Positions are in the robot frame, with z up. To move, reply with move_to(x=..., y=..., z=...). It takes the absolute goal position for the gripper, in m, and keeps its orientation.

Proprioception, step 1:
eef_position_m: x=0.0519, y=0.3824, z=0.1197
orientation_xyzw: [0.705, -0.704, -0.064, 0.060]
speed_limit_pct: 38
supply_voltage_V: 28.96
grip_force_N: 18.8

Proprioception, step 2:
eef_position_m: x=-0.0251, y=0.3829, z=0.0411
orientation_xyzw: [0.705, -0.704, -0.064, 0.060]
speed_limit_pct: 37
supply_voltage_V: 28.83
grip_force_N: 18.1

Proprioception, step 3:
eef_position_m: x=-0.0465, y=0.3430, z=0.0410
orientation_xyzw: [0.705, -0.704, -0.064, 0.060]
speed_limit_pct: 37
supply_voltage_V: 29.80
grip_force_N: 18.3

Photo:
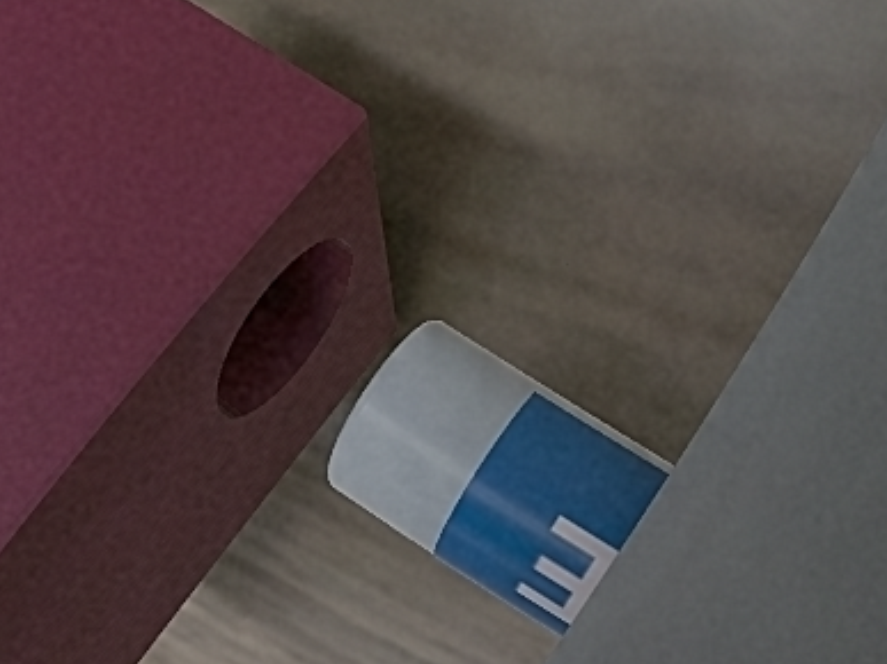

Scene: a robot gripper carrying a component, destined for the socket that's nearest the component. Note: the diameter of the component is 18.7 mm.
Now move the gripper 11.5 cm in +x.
move_to(x=0.0685, y=0.3430, z=0.0410)
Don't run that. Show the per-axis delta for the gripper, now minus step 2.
x=-0.0214, y=-0.0399, z=-0.0001
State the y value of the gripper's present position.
0.3430 m
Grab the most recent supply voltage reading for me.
29.80 V
